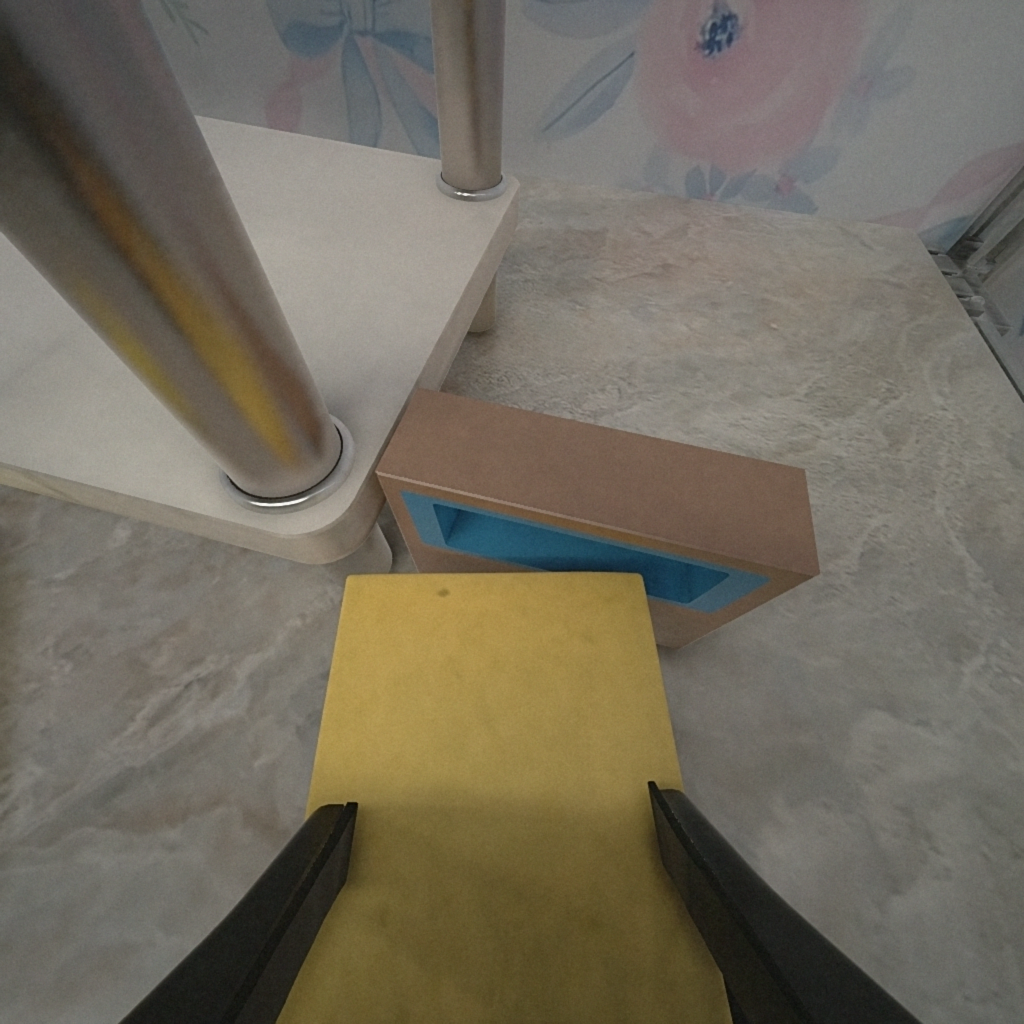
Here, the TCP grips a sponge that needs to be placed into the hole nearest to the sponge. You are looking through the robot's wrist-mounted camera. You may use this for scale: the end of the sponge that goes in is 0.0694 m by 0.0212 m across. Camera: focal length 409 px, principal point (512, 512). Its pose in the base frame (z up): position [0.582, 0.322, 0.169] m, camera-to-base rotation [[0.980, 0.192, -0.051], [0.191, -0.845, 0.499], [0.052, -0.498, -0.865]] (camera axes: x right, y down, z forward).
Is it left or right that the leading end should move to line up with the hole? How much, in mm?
17 mm right
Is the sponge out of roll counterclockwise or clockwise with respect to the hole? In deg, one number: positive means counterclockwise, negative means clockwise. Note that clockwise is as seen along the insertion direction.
0
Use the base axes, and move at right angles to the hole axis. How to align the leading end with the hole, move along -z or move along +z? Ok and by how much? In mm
3 mm +z
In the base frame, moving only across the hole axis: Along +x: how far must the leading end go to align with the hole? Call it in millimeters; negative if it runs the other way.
16
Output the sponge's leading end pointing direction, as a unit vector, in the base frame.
[-0.22, 0.97, -0.02]
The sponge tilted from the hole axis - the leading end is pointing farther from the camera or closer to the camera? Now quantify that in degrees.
1 deg farther
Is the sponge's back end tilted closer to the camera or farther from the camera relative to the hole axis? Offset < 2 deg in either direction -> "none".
none
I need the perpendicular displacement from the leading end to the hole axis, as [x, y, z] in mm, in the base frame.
[16.5, -0.8, 2.6]
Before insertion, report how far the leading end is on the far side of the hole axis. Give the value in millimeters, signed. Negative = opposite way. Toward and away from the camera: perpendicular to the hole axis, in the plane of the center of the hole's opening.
2
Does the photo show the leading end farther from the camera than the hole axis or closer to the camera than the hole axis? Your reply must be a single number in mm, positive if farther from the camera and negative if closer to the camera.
2
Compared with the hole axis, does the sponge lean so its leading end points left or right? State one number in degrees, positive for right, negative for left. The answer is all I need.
-16
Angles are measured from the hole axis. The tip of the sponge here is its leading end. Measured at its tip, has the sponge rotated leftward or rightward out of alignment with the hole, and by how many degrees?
Leftward, 16°
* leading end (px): (496, 586)
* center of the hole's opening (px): (569, 557)
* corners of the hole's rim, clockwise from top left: (432, 502), (733, 573), (689, 605), (443, 545)
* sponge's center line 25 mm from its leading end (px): (498, 692)
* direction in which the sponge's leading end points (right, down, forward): [-0.03, -0.86, 0.51]
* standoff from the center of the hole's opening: 12 mm
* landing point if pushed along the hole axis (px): (507, 546)
